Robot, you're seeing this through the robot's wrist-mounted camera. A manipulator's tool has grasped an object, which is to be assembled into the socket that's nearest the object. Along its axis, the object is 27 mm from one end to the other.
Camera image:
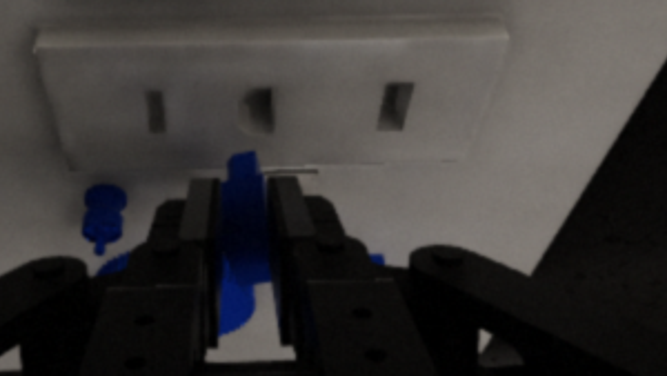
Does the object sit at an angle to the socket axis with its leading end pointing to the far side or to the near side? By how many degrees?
Far side, 5°
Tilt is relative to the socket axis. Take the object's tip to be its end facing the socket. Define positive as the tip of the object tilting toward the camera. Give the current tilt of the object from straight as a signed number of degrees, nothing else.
-5
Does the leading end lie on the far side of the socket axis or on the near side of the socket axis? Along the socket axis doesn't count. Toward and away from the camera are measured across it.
Far side
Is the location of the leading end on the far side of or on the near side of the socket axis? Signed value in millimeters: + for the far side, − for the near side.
7.4
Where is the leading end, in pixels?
[247, 174]
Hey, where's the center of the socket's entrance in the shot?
[257, 112]
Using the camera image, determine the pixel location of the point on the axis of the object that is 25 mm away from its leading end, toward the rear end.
[251, 252]
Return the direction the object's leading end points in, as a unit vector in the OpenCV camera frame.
[-0.04, -0.68, 0.74]
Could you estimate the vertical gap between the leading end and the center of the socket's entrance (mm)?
14.9 mm
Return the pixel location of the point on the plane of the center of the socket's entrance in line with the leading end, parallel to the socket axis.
[245, 131]
